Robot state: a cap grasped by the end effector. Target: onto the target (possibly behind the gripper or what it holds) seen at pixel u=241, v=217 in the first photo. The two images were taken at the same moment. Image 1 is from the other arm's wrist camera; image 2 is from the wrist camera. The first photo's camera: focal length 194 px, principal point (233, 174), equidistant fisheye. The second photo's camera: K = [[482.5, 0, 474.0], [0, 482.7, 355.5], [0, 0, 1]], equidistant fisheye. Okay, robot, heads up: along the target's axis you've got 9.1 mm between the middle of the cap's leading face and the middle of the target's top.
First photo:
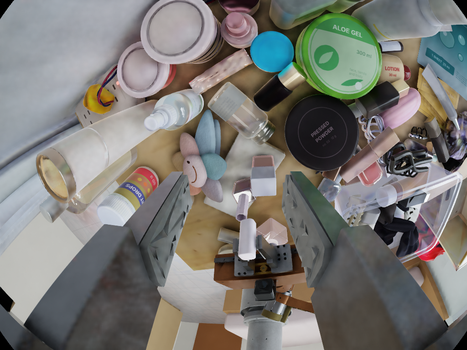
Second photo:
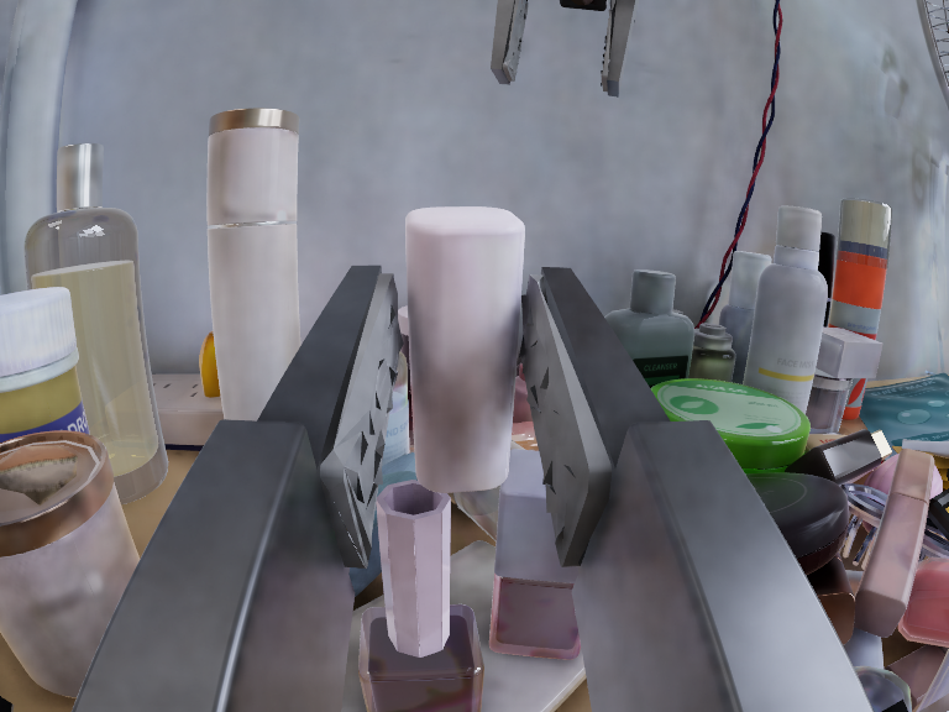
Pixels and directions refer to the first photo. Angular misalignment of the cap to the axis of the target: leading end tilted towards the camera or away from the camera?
towards
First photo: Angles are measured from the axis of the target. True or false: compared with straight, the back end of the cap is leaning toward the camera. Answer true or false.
false
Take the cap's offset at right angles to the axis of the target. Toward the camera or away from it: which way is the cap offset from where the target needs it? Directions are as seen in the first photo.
Toward
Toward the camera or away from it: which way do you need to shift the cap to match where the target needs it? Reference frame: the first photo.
Away
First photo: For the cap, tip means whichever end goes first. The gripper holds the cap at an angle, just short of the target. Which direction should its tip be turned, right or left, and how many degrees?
Right, 3 degrees
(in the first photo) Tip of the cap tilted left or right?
Left
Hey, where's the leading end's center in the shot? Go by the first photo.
(248, 222)
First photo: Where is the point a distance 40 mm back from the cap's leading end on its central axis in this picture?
(247, 254)
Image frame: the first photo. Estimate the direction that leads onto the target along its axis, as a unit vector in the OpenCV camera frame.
[0.13, -0.50, 0.86]
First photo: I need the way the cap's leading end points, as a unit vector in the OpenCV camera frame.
[0.07, -0.66, 0.75]
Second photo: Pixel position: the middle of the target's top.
(413, 498)
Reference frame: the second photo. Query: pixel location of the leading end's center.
(460, 462)
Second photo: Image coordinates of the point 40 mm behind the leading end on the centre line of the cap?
(462, 239)
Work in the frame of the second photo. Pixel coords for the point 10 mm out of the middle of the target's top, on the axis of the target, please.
(412, 452)
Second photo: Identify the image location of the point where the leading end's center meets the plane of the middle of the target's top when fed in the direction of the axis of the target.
(459, 504)
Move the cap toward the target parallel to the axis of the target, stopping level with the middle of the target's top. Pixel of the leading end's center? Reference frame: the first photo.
(248, 217)
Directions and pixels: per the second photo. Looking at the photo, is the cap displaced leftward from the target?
No
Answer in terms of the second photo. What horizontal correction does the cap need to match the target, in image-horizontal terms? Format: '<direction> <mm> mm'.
left 9 mm
